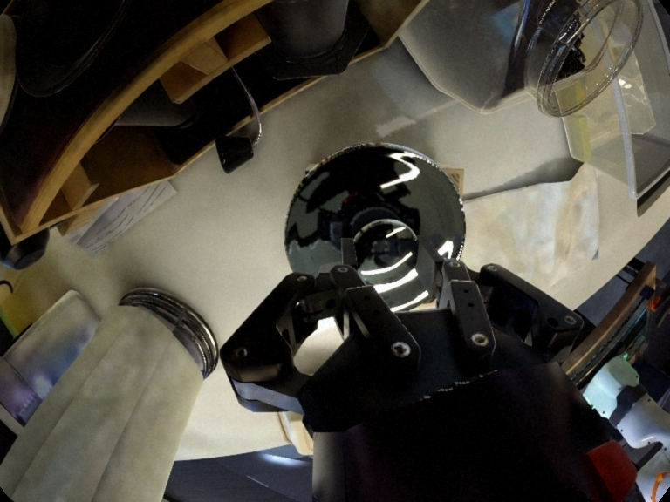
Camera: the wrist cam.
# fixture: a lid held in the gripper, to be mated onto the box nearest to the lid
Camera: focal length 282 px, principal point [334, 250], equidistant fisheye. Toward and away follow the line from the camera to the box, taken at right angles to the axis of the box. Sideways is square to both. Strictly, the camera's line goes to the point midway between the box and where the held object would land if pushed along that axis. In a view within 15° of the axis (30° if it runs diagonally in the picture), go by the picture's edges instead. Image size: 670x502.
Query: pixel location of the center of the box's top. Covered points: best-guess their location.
[387, 246]
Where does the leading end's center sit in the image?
[375, 233]
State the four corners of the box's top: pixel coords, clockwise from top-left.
[302, 170], [464, 168], [448, 305], [313, 316]
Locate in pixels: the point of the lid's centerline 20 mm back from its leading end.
[380, 242]
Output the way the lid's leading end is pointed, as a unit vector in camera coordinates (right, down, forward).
[-0.01, -0.36, 0.93]
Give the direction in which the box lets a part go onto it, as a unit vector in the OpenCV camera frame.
[-0.05, -0.38, 0.93]
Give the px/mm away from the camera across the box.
1.1
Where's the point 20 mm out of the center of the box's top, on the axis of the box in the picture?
[393, 256]
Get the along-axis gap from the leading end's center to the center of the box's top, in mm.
25.2
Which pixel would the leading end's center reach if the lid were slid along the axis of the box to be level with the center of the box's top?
[370, 223]
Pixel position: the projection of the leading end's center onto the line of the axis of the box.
[395, 258]
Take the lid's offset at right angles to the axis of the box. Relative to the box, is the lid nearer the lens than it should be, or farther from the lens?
Nearer
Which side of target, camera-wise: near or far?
Near.
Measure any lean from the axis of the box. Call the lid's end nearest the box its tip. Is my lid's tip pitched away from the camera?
Yes.
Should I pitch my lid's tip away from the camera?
No.
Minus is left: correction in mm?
2.6 mm
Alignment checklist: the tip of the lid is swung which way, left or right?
right
